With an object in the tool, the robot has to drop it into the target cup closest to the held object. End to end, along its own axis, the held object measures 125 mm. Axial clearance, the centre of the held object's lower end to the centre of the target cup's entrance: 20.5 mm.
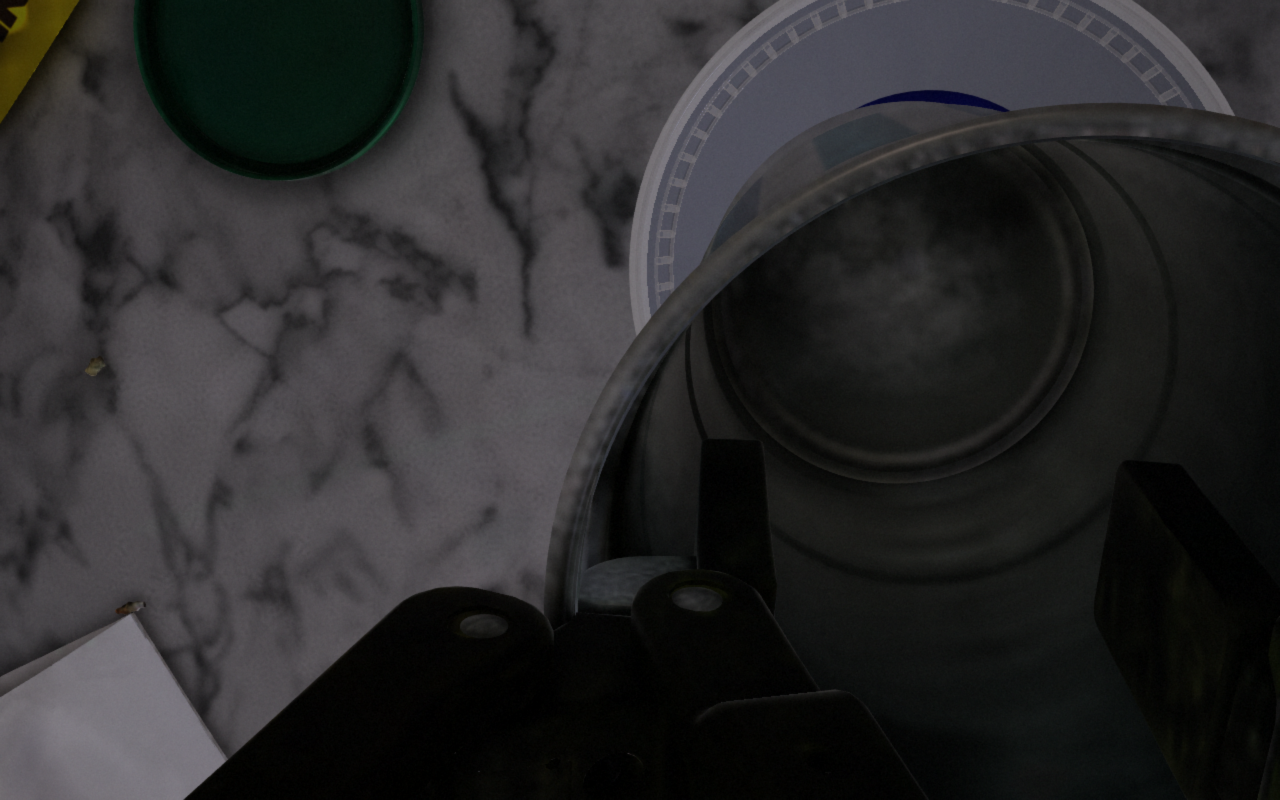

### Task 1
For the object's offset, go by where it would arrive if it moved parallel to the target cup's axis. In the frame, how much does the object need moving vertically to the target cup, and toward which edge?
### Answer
4.0 mm, toward the top edge

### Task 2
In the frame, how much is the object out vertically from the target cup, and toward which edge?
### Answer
4.0 mm, toward the bottom edge

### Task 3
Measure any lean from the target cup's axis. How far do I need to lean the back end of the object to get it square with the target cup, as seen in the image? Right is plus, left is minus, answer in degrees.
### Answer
-7°

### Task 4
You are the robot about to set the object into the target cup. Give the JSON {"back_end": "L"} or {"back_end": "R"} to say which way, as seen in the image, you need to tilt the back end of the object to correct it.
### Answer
{"back_end": "L"}

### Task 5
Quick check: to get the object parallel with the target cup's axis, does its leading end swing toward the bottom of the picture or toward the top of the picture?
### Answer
Down

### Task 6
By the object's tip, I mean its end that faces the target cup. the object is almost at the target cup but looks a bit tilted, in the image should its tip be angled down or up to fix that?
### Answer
its tip should be angled down.

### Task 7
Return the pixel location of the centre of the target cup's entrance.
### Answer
(938, 270)

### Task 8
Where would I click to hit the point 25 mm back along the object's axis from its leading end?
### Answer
(921, 341)

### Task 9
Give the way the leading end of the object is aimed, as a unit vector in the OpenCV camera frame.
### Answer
[0.04, -0.33, 0.94]

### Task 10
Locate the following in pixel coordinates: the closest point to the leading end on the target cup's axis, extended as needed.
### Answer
(942, 275)

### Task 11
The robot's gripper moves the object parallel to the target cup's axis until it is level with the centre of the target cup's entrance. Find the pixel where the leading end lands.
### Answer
(899, 292)
